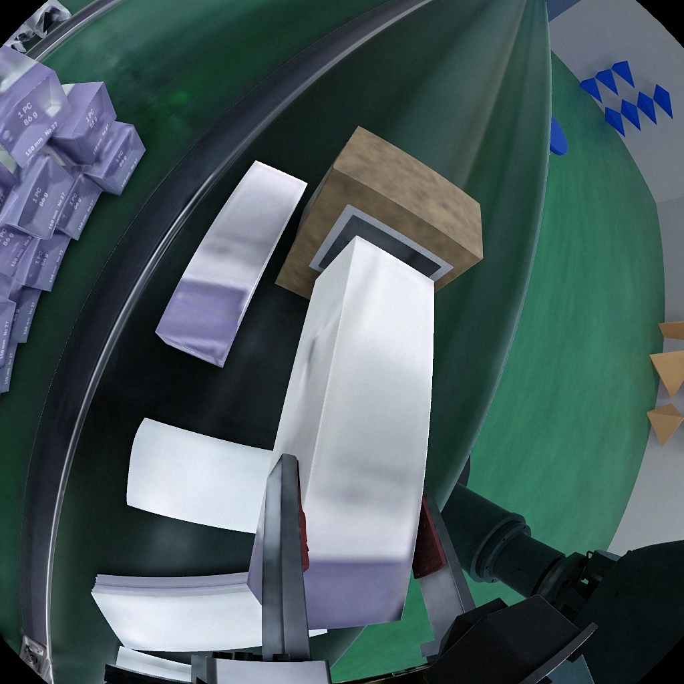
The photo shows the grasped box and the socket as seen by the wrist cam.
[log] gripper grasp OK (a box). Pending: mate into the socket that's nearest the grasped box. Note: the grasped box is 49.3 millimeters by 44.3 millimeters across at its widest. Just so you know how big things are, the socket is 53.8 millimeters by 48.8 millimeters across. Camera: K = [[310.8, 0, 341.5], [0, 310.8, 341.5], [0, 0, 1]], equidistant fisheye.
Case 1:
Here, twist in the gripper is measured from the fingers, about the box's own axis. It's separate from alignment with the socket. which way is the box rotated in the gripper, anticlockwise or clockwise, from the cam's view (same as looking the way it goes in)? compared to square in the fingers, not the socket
clockwise

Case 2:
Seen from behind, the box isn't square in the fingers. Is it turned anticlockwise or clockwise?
clockwise

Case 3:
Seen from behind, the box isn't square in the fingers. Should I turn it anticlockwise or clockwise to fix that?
anticlockwise

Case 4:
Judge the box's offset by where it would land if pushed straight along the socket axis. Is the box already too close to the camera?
No

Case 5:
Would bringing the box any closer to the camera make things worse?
No

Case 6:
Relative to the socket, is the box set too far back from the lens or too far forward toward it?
Too far back from the lens, 2 mm.

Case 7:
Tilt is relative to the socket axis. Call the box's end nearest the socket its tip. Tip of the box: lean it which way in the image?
Right

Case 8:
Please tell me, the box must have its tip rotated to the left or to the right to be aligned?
To the right.

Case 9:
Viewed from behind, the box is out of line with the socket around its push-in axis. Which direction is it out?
Clockwise
